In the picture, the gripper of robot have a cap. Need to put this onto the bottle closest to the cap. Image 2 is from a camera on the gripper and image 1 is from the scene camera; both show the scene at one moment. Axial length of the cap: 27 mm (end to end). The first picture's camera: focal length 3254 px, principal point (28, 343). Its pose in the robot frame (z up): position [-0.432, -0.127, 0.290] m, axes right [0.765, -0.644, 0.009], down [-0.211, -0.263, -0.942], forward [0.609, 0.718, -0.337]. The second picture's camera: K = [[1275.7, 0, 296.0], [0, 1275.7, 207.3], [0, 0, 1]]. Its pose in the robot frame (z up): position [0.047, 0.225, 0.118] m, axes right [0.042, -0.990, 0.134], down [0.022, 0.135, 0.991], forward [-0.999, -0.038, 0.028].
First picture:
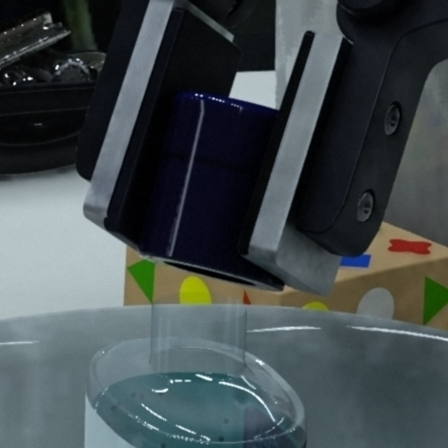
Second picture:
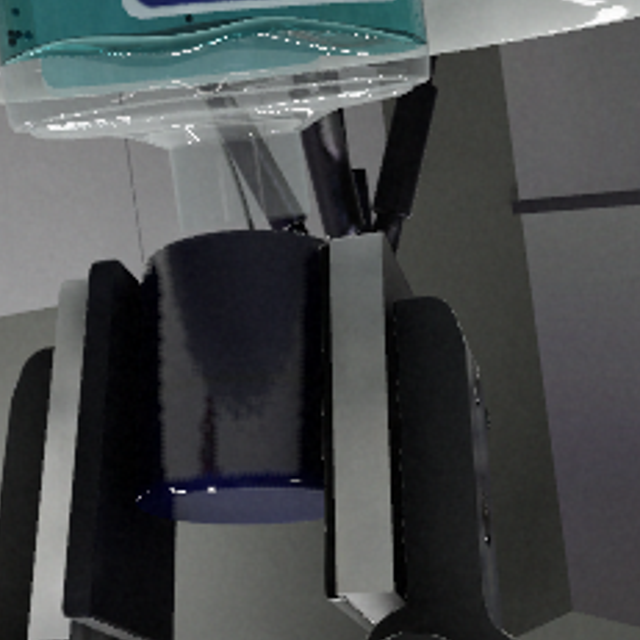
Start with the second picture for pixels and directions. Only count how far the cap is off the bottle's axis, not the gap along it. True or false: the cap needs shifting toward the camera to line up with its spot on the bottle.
False

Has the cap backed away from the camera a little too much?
No

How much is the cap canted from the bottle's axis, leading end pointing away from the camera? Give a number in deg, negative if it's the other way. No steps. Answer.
24

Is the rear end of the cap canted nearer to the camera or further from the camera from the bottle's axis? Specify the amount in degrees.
nearer, 24 deg
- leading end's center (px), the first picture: (209, 273)
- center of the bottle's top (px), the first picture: (196, 362)
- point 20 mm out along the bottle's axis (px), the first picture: (199, 242)
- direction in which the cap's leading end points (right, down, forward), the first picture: [-0.25, 0.97, -0.03]
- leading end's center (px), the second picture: (250, 267)
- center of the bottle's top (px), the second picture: (232, 141)
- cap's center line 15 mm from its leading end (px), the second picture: (251, 398)
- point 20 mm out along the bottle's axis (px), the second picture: (256, 315)
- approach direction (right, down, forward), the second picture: [-0.13, -0.99, -0.03]
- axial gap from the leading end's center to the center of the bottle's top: 14.4 mm
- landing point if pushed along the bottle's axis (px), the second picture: (232, 140)
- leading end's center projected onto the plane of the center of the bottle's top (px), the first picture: (207, 359)
